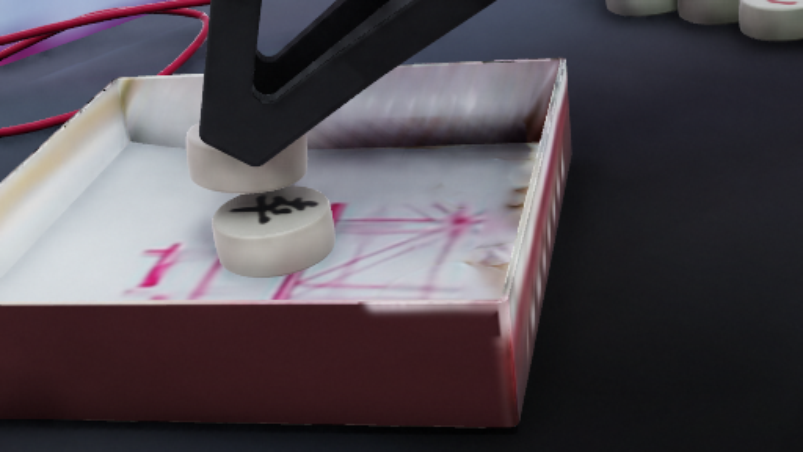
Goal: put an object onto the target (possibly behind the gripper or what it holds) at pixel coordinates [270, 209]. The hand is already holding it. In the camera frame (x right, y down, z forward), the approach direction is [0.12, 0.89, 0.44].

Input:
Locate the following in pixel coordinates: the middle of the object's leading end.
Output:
[248, 174]
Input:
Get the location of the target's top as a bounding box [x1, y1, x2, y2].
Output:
[211, 184, 328, 236]
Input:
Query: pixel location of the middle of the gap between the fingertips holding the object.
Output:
[230, 132]
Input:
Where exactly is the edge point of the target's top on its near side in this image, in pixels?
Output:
[275, 234]
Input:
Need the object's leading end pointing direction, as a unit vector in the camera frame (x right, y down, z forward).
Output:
[0.01, 0.92, 0.38]
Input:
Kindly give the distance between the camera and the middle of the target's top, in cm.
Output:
29.0 cm
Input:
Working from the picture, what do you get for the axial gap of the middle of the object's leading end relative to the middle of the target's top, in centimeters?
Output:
0.59 cm
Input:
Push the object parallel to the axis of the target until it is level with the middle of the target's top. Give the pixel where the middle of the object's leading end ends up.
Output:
[253, 197]
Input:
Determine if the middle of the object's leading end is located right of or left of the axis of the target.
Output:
left
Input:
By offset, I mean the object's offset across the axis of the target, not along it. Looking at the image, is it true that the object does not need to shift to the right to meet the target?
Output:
No
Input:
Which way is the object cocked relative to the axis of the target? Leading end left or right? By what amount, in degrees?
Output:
left, 7°
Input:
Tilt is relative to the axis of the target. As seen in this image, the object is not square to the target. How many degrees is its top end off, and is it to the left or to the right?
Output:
7 degrees, to the right
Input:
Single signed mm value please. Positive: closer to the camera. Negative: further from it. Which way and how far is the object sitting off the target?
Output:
-7.8
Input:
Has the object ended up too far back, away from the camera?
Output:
Yes
